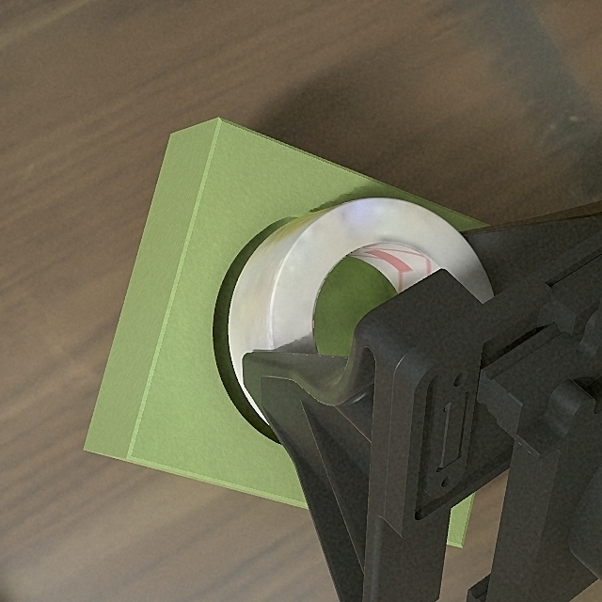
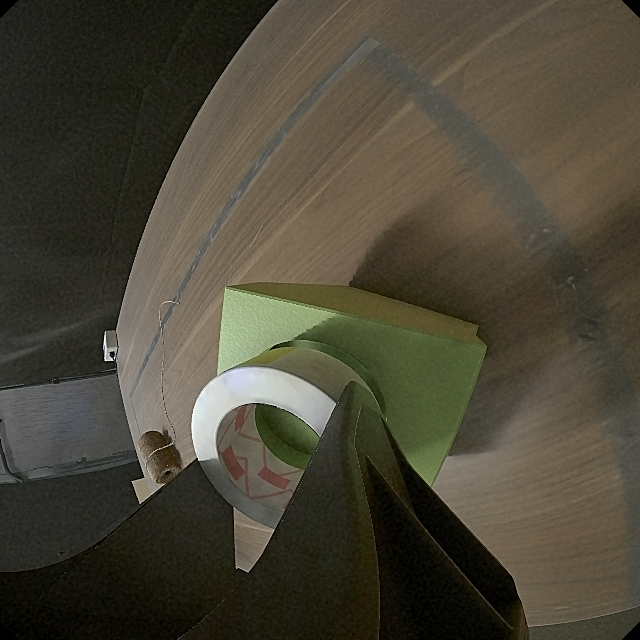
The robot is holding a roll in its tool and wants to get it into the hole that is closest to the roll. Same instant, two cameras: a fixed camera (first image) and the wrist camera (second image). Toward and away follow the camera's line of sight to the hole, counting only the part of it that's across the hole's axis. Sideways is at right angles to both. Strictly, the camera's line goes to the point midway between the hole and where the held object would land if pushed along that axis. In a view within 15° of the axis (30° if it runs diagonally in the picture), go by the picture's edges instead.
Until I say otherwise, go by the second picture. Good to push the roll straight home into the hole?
Not yet. Swing the roll's tail end 4.0° right, pivoting on its leading end. Then guide it straight in.
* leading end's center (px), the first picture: (340, 331)
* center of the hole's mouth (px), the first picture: (322, 331)
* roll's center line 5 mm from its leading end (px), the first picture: (348, 330)
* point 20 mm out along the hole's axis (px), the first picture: (358, 331)
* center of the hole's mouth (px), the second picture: (307, 415)
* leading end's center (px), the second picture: (301, 426)
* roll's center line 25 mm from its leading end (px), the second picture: (274, 458)
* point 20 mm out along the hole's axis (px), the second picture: (292, 439)
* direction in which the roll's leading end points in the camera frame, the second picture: [0.31, -0.12, 0.94]
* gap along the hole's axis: 10 mm
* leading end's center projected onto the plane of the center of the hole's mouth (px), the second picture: (308, 415)
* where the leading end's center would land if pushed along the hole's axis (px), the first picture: (322, 332)
